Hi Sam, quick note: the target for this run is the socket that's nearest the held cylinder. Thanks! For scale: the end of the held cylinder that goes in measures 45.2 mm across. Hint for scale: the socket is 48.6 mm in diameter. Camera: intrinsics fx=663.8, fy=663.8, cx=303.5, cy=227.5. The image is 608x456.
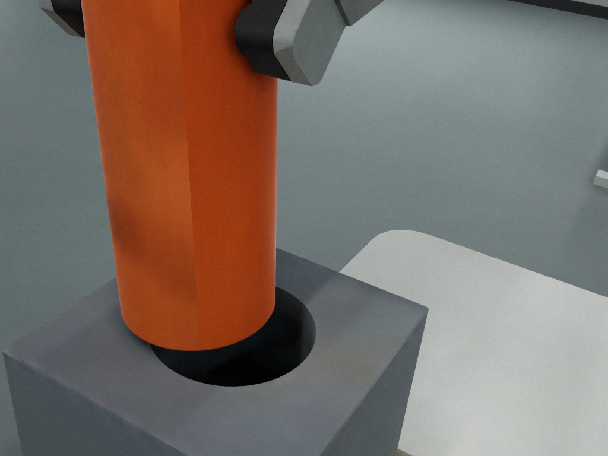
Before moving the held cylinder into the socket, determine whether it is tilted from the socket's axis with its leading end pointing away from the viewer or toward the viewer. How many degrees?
Toward, 1.6°
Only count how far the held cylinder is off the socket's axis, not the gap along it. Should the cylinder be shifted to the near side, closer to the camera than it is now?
Yes
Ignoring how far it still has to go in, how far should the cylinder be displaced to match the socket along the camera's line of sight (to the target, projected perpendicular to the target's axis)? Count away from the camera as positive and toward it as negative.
-6.0 mm
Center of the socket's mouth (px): (233, 327)
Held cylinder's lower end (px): (199, 302)
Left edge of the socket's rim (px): (147, 326)
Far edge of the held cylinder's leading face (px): (202, 262)
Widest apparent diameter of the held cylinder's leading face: 154 px
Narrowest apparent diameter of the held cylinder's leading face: 89 px
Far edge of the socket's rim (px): (232, 278)
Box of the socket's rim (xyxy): [147, 279, 315, 387]
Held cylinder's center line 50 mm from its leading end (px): (190, 146)
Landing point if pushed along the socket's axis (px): (199, 313)
